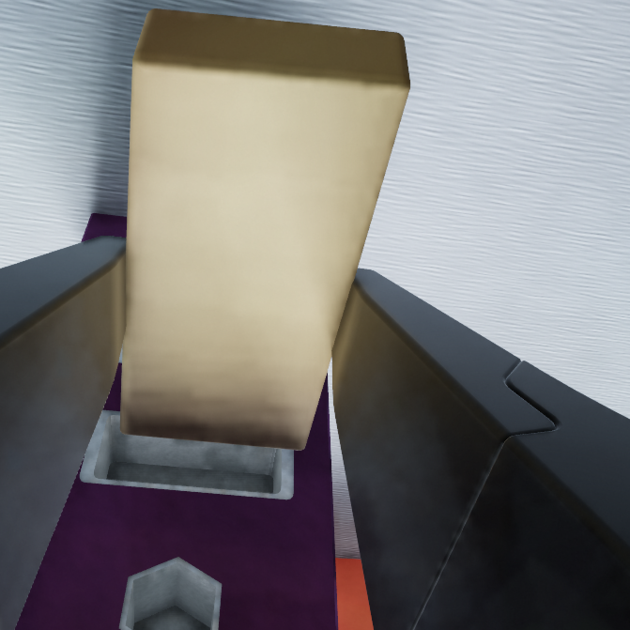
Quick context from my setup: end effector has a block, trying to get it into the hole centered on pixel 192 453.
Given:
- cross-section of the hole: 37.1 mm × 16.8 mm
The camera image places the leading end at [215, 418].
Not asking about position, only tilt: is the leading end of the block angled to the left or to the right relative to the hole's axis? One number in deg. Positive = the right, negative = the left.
+0.7
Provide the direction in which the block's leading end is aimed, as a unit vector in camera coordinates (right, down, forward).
[-0.12, 0.63, 0.76]
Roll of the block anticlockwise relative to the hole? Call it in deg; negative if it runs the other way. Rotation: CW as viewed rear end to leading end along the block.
-0.4
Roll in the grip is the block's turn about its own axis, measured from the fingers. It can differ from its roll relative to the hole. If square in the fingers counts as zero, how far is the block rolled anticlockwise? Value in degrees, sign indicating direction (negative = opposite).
-0.5
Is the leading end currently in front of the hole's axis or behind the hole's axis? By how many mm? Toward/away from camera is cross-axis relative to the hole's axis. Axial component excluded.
In front, 12 mm
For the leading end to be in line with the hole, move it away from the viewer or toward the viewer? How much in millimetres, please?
Away, 12 mm
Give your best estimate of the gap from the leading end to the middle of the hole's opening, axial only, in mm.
25 mm
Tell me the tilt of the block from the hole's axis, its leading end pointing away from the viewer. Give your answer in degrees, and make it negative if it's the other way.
+6.7
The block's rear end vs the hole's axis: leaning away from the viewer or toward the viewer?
Toward
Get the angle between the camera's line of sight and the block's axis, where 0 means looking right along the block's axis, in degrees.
35.1 degrees
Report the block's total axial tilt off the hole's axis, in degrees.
6.7 degrees
